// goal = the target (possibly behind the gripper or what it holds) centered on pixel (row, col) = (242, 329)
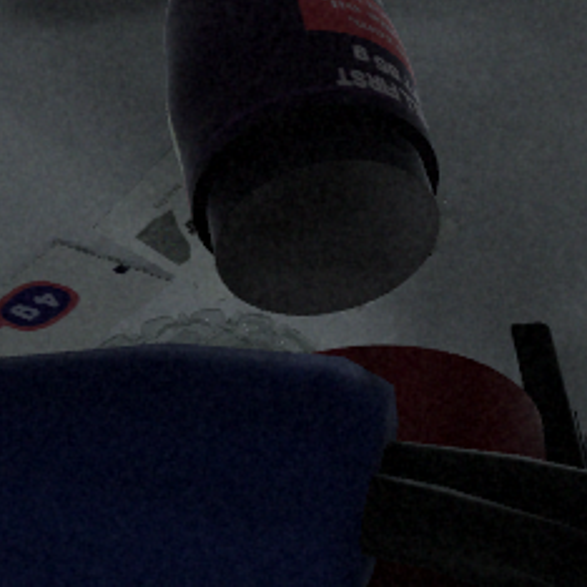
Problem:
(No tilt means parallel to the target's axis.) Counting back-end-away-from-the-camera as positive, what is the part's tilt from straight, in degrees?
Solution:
-2 degrees
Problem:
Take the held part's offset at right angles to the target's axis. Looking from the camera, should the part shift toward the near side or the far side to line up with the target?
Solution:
Far side
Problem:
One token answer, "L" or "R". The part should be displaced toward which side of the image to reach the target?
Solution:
R
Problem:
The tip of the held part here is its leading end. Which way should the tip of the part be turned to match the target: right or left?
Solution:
Left
